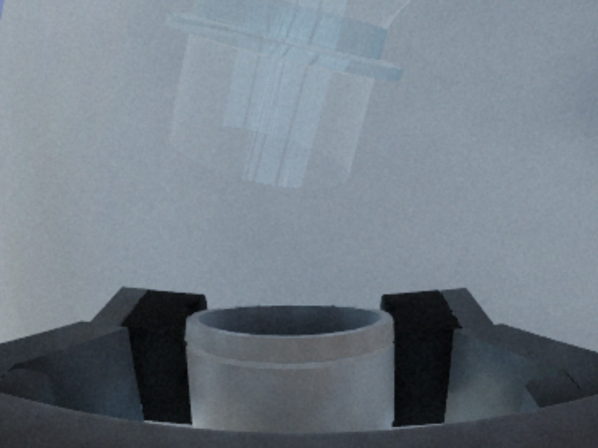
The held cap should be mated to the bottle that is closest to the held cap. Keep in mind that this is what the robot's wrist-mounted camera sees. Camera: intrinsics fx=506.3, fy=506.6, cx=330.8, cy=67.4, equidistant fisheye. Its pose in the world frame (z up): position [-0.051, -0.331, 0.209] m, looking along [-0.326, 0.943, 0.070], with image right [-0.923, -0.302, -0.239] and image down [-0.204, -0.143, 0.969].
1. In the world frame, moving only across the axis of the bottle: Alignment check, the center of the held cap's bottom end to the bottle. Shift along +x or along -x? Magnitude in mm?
+x, 8.4 mm
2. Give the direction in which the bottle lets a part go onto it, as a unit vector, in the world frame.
[0.00, 0.00, -1.00]
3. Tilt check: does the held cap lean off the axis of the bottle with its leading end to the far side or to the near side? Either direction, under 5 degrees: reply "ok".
far side
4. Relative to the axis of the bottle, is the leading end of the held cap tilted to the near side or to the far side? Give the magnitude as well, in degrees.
far side, 24 degrees
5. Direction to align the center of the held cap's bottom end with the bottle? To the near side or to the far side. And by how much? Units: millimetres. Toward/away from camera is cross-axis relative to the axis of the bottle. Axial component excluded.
Unclear from this view: somewhere between 0.0 mm and 10.0 mm to the far side. I'd look again from closer, or from another side.
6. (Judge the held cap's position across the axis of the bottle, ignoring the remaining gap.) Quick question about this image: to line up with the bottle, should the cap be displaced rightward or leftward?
It should be displaced leftward.
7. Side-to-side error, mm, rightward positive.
9.8 mm
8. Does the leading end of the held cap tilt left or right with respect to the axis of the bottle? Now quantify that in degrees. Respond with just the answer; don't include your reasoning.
left, 14 degrees
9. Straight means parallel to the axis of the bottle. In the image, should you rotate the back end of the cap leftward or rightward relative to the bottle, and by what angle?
Leftward, 14°
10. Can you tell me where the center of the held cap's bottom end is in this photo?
(289, 318)
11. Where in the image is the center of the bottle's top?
(282, 53)
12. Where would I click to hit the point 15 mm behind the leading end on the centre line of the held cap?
(292, 408)
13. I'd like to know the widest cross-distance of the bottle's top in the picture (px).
240 px
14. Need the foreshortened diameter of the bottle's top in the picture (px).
16 px
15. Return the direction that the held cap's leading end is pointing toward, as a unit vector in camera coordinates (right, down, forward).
[-0.02, -0.95, 0.32]
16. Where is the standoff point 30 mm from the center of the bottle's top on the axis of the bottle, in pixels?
(238, 248)
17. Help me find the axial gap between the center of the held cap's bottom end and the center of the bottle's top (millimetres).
38.1 mm
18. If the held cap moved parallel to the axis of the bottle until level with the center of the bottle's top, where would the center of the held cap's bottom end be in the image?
(352, 72)
